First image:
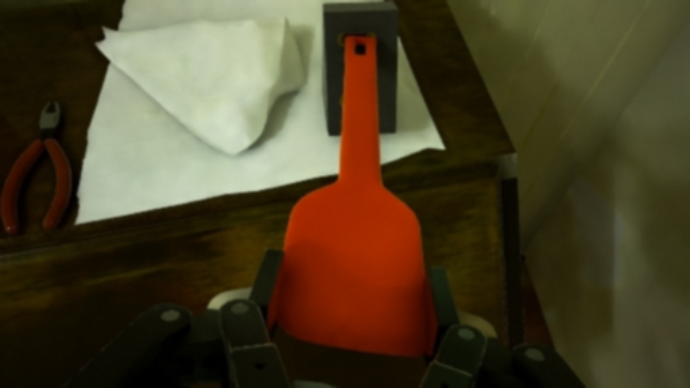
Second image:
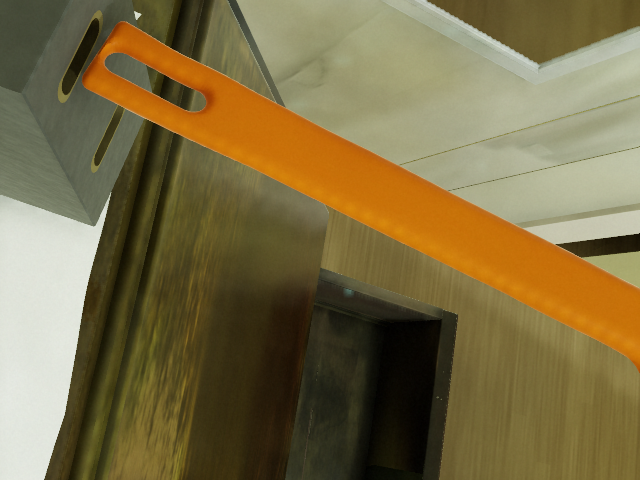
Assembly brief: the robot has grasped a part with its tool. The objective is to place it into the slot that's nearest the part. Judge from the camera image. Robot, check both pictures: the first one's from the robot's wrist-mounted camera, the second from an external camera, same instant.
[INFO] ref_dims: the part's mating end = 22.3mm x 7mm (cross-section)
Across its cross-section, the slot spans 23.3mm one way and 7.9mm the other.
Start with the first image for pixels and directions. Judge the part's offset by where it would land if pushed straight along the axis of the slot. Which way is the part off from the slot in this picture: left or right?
right

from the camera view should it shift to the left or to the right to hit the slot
to the left

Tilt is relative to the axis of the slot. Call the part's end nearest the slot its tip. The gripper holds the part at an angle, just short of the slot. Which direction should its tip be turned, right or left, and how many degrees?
Left, 5 degrees

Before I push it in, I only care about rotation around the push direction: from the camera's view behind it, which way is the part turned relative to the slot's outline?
Clockwise

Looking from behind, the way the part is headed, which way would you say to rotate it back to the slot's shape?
Counterclockwise.

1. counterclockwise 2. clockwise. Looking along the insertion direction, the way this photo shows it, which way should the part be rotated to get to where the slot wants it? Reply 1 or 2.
1

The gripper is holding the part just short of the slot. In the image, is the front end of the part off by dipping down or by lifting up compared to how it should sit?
up

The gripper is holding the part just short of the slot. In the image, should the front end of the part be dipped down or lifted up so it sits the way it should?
down

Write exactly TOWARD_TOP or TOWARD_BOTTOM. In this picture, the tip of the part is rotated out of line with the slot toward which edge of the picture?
TOWARD_TOP
